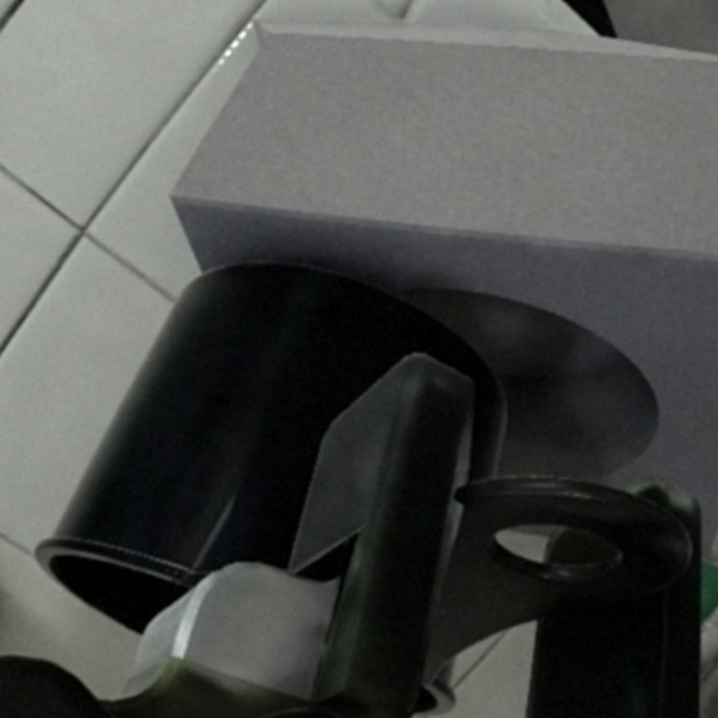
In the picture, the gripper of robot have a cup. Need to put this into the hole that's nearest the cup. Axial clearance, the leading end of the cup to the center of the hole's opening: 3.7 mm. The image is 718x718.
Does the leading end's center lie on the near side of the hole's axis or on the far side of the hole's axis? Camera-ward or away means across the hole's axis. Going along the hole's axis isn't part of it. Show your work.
Leading end at (339, 366), hole at (479, 401)
Gap along the axis ≈ 3.7 mm
Pushed straight in, it lands at (344, 352)
Its miss has a component of 8.1 px to the near side
Scale that way ≈ 2.48 px/mm
Offset = 8.1 / 2.48 = 3.3 mm
So: Near side

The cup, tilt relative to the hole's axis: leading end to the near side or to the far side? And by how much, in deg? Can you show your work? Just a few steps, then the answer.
If it were straight, the cup would be seen about 60° from end-on
It's seen about 62° from end-on
Its tail end leans 62 - 60 = 2° to the far side, so its leading end points to the near side
So: 2 deg to the near side
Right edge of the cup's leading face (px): (502, 418)
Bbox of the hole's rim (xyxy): [308, 288, 659, 486]
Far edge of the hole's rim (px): (447, 473)
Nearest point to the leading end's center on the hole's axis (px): (475, 416)
